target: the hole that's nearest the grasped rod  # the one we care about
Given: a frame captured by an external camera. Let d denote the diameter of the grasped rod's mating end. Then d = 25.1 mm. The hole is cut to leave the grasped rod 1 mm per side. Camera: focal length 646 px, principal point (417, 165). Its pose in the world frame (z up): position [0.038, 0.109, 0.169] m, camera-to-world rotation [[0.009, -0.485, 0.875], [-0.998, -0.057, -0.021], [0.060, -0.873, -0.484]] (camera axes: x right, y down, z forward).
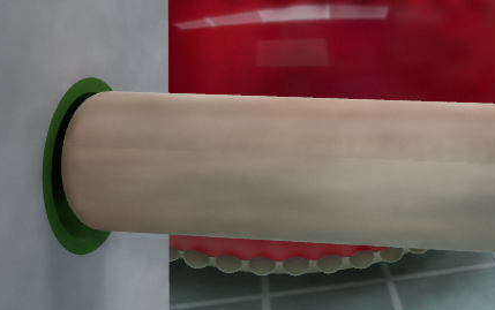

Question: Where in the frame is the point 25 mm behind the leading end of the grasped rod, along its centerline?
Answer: (231, 166)

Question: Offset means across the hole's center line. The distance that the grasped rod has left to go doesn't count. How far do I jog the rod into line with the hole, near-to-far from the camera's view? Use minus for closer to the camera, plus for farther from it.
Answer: +4 mm

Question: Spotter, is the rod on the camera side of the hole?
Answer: Yes

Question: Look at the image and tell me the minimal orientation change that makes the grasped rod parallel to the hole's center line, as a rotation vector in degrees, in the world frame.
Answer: [1, 0, 0]

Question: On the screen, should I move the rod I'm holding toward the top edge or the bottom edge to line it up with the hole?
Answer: bottom

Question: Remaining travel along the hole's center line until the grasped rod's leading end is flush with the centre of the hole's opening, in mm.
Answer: 2 mm

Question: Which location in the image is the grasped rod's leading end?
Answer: (90, 160)

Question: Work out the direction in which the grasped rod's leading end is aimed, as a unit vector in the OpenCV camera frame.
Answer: [-1.00, -0.04, -0.01]

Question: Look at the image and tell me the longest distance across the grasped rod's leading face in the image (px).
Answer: 132

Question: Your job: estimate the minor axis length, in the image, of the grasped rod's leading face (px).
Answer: 66

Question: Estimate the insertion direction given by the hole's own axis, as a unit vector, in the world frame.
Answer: [0.00, 1.00, 0.00]

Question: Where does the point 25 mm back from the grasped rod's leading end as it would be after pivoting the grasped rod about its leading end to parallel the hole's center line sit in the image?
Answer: (231, 168)

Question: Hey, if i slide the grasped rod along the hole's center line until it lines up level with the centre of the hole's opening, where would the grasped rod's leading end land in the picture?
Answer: (82, 159)

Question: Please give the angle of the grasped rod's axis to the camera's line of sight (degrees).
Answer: 63.8

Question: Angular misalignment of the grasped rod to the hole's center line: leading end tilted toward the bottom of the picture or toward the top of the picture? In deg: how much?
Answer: 0.7° down

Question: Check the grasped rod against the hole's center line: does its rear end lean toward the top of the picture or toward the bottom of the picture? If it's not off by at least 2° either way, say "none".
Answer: none

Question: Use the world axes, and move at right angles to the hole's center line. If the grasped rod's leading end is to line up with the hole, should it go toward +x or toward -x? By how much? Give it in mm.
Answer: 3 mm +x

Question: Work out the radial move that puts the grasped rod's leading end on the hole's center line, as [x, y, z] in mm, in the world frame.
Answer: [2.6, 0.0, -2.8]

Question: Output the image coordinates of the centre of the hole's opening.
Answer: (91, 166)

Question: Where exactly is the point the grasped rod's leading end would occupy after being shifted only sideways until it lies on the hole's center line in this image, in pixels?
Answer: (100, 166)
